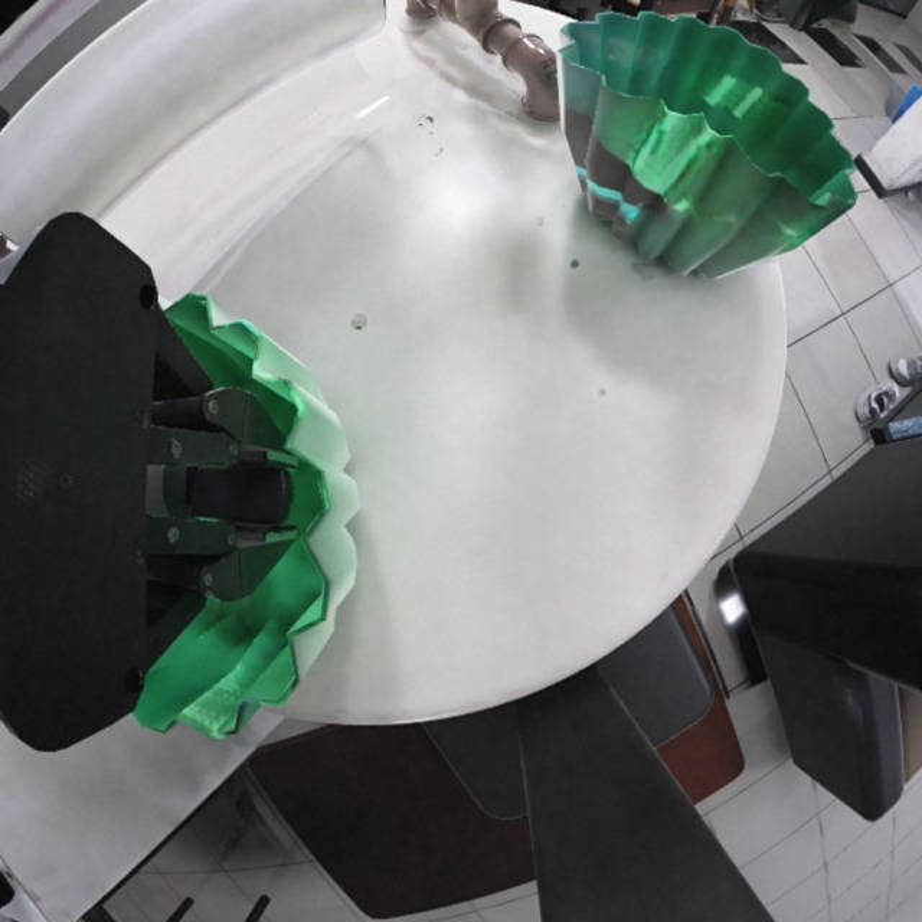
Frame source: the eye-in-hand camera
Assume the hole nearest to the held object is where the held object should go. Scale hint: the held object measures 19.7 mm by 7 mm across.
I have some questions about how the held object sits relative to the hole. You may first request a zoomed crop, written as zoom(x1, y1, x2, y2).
zoom(160, 410, 350, 600)
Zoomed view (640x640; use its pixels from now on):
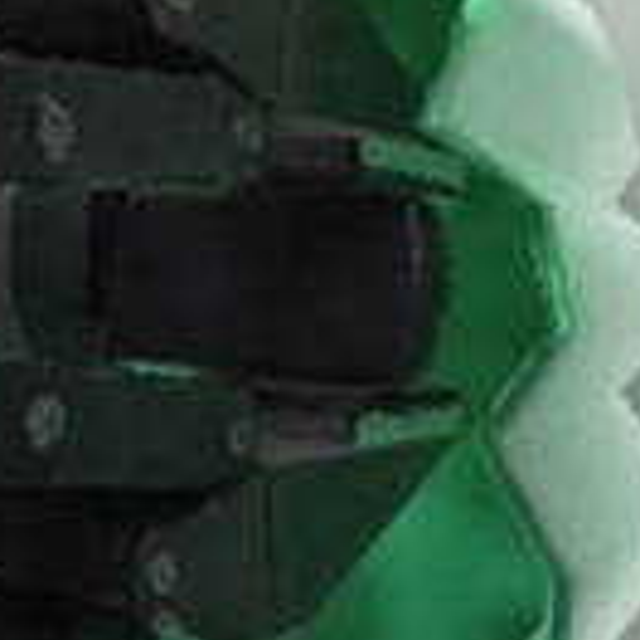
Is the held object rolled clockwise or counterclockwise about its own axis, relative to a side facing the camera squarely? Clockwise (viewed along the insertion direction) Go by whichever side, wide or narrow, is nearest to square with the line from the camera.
clockwise
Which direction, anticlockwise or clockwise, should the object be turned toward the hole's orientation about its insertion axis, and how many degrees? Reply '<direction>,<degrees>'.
anticlockwise,13
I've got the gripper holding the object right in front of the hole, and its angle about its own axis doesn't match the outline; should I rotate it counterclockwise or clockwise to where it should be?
Rotate it 13° counterclockwise.
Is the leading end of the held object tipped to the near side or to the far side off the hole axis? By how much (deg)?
11° to the far side
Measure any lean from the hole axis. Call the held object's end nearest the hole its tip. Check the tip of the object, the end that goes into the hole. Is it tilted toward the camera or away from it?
Away from it
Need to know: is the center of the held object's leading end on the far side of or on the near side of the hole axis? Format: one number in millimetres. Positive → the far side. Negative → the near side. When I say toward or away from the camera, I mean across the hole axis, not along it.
0.5
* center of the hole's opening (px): x=111, y=237
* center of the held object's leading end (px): x=128, y=279
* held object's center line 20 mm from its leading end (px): x=253, y=286
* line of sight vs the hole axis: 54°
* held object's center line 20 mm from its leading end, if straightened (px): x=273, y=288
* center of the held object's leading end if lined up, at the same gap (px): x=128, y=238
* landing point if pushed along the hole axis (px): x=111, y=277
